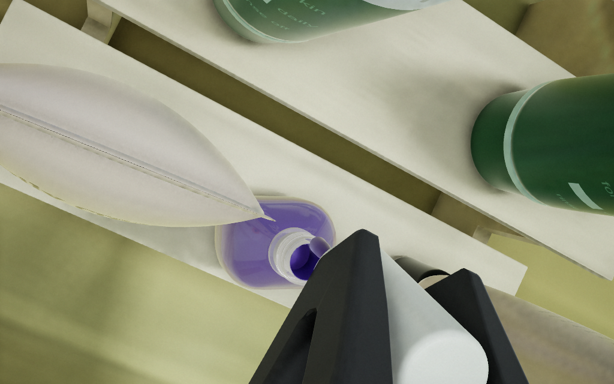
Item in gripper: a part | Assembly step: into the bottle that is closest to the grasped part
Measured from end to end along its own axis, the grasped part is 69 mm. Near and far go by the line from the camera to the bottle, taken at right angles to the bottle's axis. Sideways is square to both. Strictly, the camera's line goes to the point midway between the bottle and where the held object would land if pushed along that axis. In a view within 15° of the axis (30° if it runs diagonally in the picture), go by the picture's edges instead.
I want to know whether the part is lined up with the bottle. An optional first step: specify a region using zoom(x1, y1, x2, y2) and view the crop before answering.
zoom(250, 170, 410, 330)
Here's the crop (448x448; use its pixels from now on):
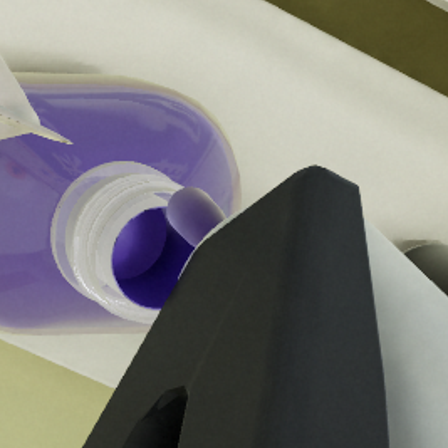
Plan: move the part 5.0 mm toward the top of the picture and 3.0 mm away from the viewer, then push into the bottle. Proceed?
No. That move goes the wrong way. Swing the part's rear end 7 deg toward the top of the picture, pivoting on its leading end. Move the part 5.0 mm toward the bottom of the picture and 3.0 mm away from the viewer. Then push it straight in.
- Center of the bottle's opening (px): (162, 258)
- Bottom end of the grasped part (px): (184, 204)
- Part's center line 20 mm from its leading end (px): (254, 278)
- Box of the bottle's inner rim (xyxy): [113, 208, 209, 308]
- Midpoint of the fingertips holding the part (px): (417, 261)
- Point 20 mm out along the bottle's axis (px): (240, 308)
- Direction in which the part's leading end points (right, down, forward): [-0.25, -0.20, 0.95]
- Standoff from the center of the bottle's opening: 6.0 mm
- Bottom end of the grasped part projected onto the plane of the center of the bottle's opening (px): (163, 193)
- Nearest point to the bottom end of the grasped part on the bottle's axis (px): (183, 272)
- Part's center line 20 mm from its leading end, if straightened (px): (270, 249)
